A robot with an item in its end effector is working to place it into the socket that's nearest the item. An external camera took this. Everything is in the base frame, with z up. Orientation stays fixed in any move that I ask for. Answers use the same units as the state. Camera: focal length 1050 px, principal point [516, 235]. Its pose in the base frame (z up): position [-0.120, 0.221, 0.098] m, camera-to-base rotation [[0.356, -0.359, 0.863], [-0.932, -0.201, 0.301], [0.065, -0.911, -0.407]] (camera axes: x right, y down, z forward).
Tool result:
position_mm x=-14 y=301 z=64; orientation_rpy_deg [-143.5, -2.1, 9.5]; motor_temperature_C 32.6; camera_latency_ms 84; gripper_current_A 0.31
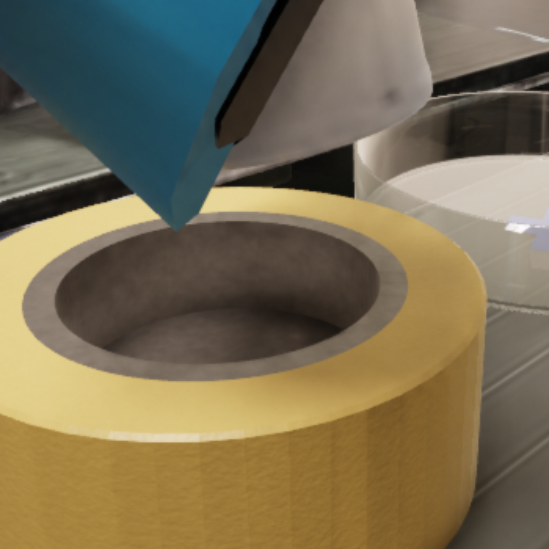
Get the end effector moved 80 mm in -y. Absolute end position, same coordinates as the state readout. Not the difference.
x=-14 y=221 z=64
